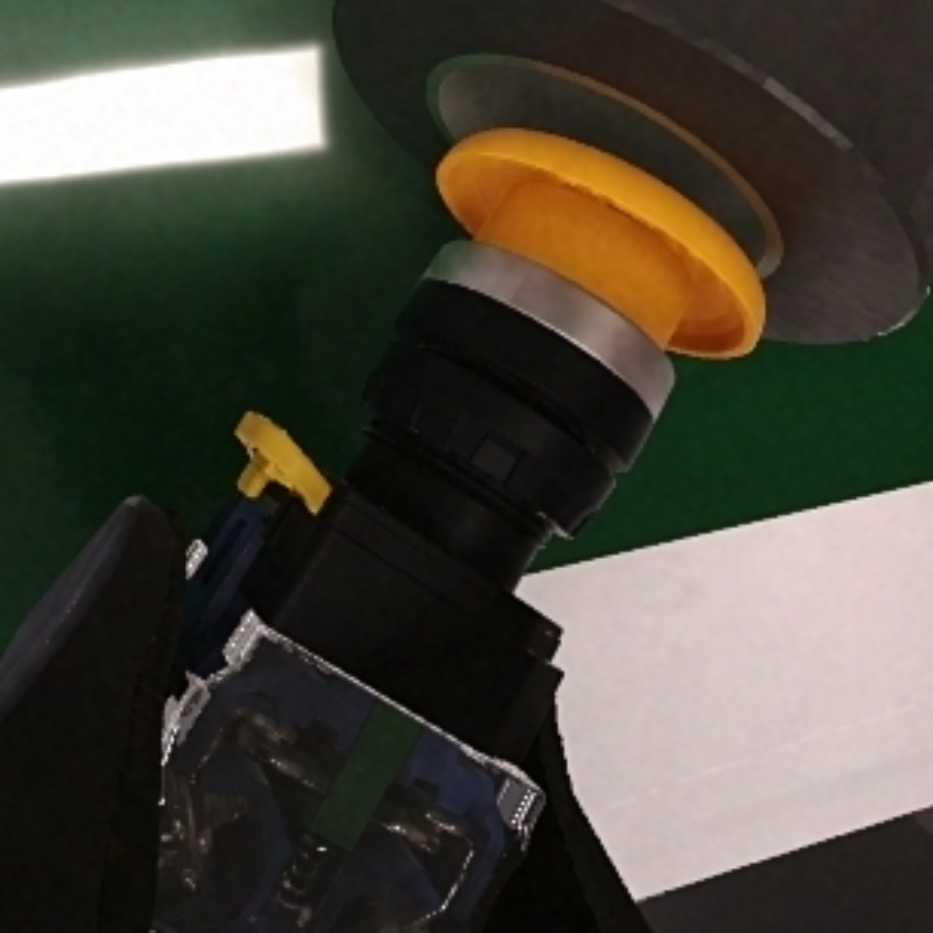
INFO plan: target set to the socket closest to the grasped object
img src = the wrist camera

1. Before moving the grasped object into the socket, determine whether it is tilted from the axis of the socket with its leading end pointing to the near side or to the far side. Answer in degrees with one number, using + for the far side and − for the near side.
1
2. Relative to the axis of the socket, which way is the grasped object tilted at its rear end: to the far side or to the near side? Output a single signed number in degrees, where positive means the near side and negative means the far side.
1
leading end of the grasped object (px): (608, 218)
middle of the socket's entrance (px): (590, 179)
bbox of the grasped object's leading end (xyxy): [470, 117, 765, 307]
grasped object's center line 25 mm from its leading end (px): (496, 414)
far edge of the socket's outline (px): (564, 230)
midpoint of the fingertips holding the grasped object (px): (309, 657)
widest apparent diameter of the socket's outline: 365 px
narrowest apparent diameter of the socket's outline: 140 px
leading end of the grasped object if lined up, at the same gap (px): (581, 194)
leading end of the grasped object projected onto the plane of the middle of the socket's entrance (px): (617, 203)
